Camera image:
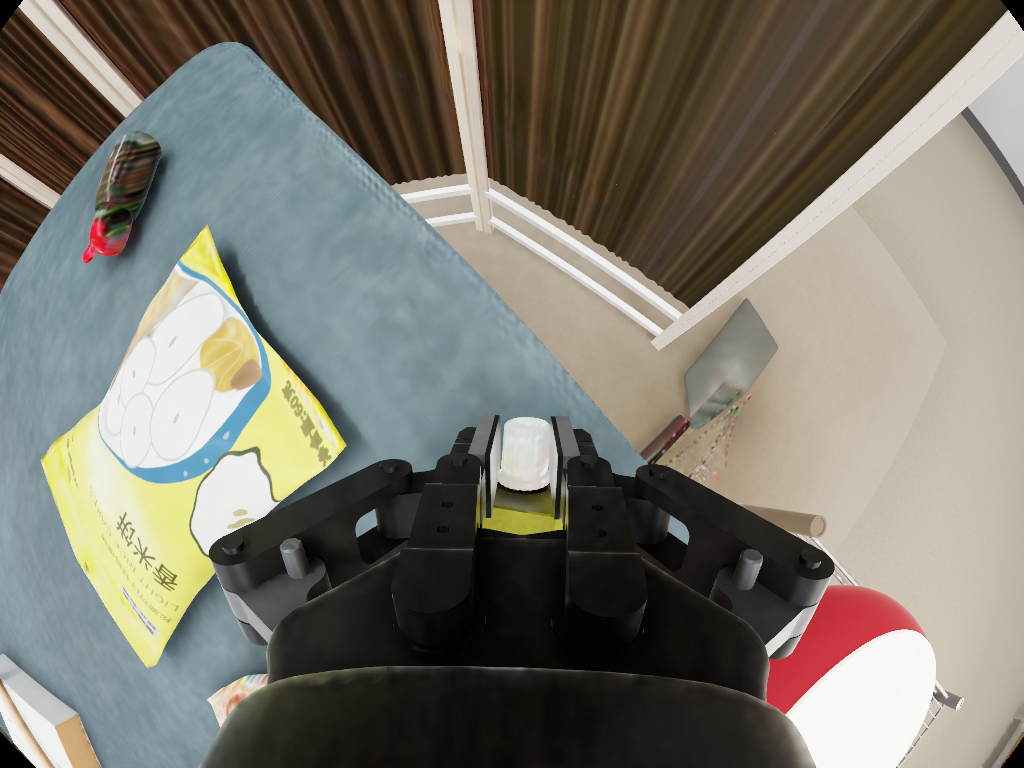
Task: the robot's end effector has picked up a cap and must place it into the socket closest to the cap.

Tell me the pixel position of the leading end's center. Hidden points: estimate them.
[524, 480]

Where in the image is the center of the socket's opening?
[522, 483]

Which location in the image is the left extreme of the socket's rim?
[495, 479]

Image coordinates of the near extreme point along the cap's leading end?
[522, 492]

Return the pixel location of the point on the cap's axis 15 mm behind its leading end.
[525, 442]

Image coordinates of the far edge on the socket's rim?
[523, 474]

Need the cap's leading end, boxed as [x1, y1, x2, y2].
[497, 470, 550, 491]

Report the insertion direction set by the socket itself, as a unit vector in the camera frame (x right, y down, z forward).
[-0.12, 0.99, 0.12]

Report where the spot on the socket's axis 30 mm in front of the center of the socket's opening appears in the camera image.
[532, 408]

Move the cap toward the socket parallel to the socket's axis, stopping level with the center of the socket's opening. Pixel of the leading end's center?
[522, 490]

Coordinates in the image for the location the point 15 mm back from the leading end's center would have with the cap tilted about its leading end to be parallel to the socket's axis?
[529, 441]

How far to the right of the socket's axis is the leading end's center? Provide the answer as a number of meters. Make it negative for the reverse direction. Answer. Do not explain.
0.0005

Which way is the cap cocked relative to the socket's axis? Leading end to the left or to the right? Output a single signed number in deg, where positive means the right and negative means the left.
5

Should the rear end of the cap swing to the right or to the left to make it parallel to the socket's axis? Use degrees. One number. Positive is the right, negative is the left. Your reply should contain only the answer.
5

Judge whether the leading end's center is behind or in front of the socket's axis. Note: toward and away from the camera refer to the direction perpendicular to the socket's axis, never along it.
In front

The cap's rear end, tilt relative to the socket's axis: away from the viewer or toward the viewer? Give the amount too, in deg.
Toward, 5 deg

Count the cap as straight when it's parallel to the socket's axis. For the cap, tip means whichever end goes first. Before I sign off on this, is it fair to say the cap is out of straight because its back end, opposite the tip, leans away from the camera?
No
